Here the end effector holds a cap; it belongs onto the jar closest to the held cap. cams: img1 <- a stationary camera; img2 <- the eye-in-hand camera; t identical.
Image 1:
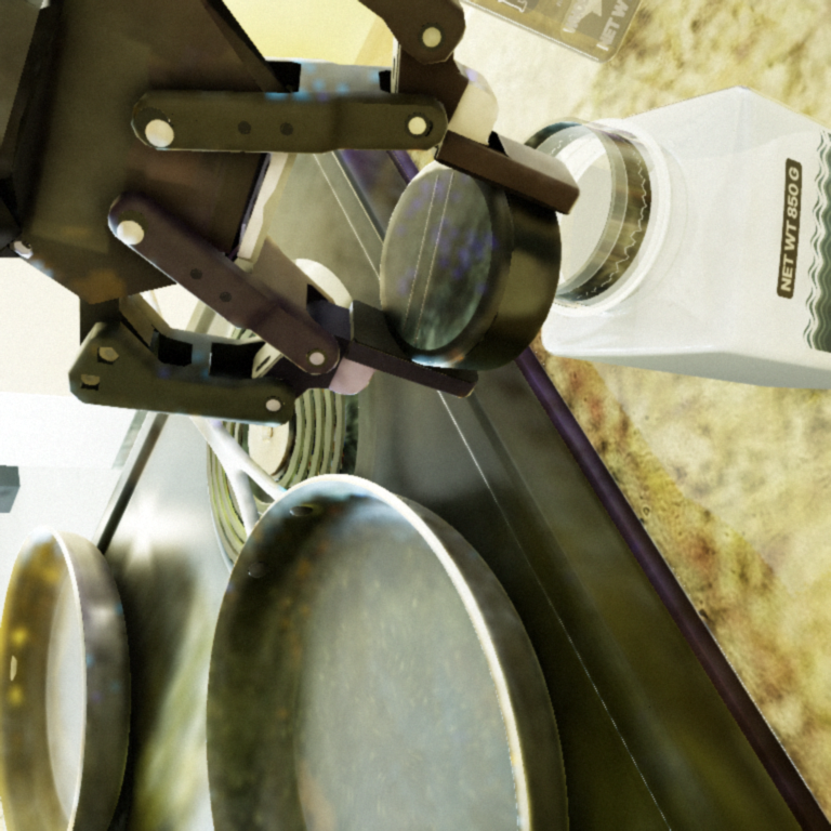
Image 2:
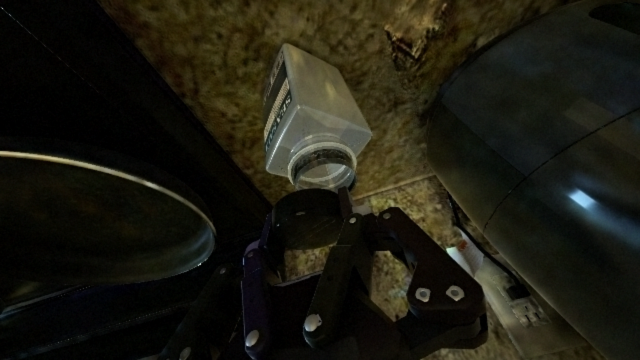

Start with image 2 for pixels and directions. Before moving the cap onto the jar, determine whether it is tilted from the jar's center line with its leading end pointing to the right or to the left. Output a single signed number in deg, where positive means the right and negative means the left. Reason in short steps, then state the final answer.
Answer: Leading end at (309, 210)
10 mm back along its center line: (310, 222)
If it were straight, that would be at (311, 222)
The difference has a component of 0.4 px to the left
At about 1.38 px/mm, that's 0.4 / 1.38 = 0.3 mm
Its back end leans asin(0.3 / 10) = 2° that way, so its leading end points to the right
Answer: 2
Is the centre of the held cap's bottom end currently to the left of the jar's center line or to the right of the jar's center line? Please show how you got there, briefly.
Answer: Leading end at (309, 210), jar at (326, 185)
Gap along the axis ≈ 11.7 mm
Pushed straight on, it lands at (306, 198)
Its miss has a component of 22.1 px to the left
Scale that way ≈ 1.3 px/mm
Offset = 22.1 / 1.3 = 17.0 mm
Answer: left
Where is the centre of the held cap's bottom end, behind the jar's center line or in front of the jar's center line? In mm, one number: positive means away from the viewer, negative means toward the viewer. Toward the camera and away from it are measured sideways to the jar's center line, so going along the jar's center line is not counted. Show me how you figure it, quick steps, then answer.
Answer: Image 2: leading end at (309, 210), jar at (326, 185)
Image 1: leading end at (491, 270), jar at (547, 207)
Let g be the gap along the axis, d the offset away from image 2's camera, and s the offset to the right in image 2
s ≈ -17.0 mm
In image 2 it looks 15.1 mm out along the axis: 0.79 g + 0.62 d + 0.04 s = 15.1
In image 1 it looks 9.4 mm out along the axis: 0.74 g - 0.55 d - 0.39 s = 9.4
Solving: g = 11.6 mm, d = 10.6 mm
Answer: 10.6
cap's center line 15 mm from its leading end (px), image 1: (447, 262)
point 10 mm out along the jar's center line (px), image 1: (520, 199)
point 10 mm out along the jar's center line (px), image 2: (329, 195)
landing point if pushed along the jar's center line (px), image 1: (523, 277)
